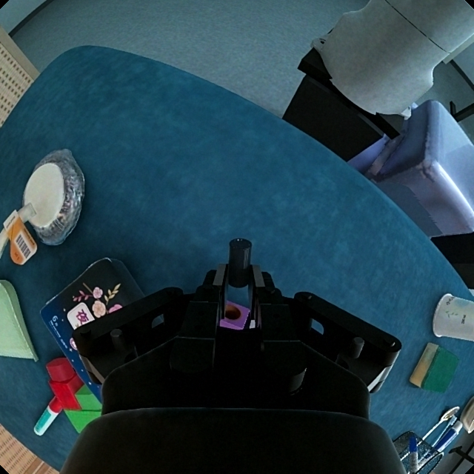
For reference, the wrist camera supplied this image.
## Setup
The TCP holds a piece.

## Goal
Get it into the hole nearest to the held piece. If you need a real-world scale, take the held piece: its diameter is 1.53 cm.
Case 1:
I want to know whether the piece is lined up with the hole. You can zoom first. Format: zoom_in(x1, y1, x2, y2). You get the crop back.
zoom_in(180, 210, 300, 330)
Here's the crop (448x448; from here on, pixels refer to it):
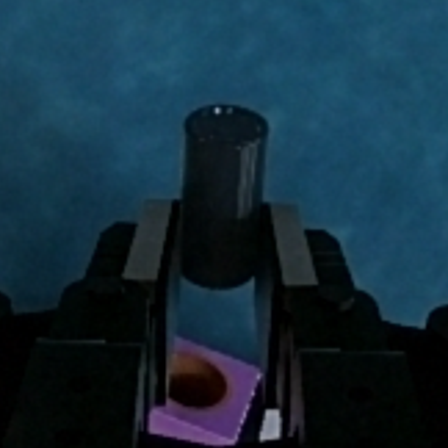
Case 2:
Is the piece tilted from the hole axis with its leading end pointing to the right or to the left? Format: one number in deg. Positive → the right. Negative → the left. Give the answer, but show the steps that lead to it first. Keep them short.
Leading end at [217, 265]
30 mm back along its center line: [226, 130]
If it were straight, that would be at [259, 133]
The difference has a component of 31.9 px to the left
At about 5.69 px/mm, that's 31.9 / 5.69 = 5.6 mm
Its tail end leans asin(5.6 / 30) = 11° that way, so its leading end points to the right
So: 11
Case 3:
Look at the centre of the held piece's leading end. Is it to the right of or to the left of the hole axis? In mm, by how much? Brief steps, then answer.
Leading end at [217, 265], hole at [191, 381]
Gap along the axis ≈ 34.6 mm
Pushed straight in, it lands at [177, 386]
Its miss has a component of 11.9 px to the left
Scale that way ≈ 4.58 px/mm
Offset = 11.9 / 4.58 = 2.6 mm
So: left, 2.6 mm
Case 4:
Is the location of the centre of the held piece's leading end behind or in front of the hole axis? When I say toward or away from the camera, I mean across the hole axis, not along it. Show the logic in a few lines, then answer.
Leading end at [217, 265], hole at [191, 381]
Gap along the axis ≈ 34.6 mm
Pushed straight in, it lands at [177, 386]
Its miss has a component of 9.5 px toward the viewer
Scale that way ≈ 3.13 px/mm
Offset = 9.5 / 3.13 = 3.0 mm
So: in front
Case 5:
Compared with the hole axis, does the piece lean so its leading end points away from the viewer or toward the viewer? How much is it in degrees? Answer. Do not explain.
away, 3 deg
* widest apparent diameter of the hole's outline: 73 px
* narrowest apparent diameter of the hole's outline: 49 px
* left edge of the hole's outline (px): [157, 369]
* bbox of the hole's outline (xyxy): [156, 355, 227, 408]
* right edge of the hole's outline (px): [226, 392]
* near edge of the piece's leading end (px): [209, 289]
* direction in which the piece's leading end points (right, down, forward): [-0.05, 0.89, 0.45]
